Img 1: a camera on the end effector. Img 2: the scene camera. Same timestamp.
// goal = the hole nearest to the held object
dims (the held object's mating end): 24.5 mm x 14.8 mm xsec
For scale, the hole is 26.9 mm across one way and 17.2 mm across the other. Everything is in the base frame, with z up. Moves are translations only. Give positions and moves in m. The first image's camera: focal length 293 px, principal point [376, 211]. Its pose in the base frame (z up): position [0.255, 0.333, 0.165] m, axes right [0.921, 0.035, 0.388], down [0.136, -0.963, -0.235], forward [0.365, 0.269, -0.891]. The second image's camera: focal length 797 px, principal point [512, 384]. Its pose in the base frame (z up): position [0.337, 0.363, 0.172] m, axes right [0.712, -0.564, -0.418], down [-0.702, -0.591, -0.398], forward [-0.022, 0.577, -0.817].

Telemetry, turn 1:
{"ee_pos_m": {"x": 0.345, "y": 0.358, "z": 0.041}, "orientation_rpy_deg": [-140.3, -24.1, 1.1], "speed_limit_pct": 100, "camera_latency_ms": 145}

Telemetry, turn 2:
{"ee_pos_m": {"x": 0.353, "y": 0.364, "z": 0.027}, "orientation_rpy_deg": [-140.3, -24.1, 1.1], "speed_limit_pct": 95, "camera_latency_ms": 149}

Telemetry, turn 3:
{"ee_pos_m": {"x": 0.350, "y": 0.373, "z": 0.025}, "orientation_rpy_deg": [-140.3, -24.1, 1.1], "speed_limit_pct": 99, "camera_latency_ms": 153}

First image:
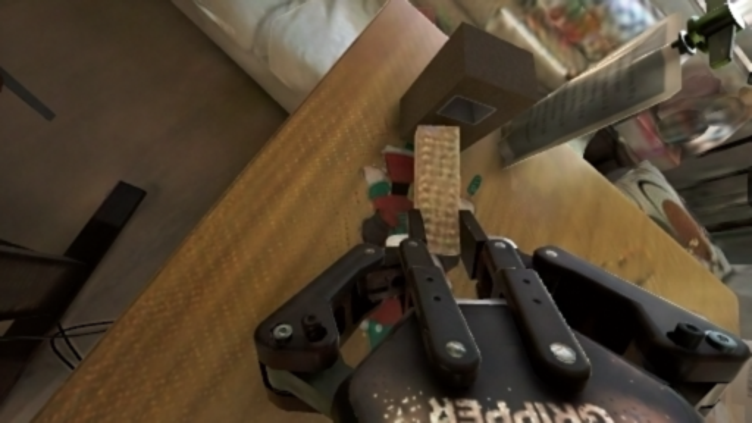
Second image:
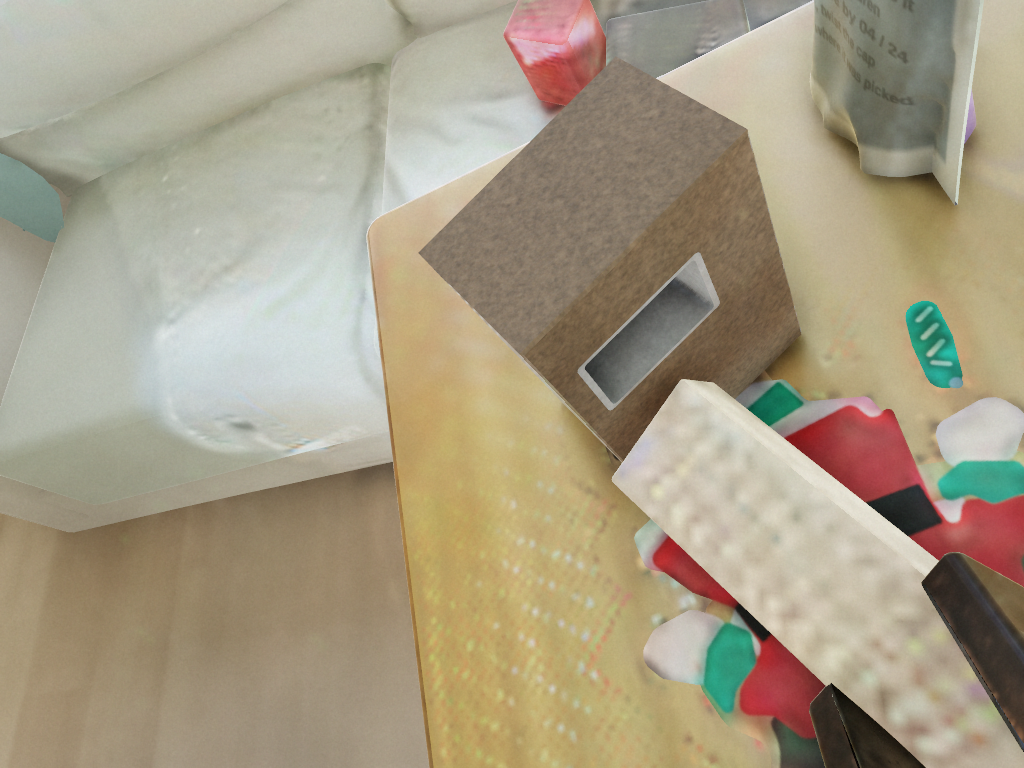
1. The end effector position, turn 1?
{"x": 0.345, "y": 0.358, "z": 0.041}
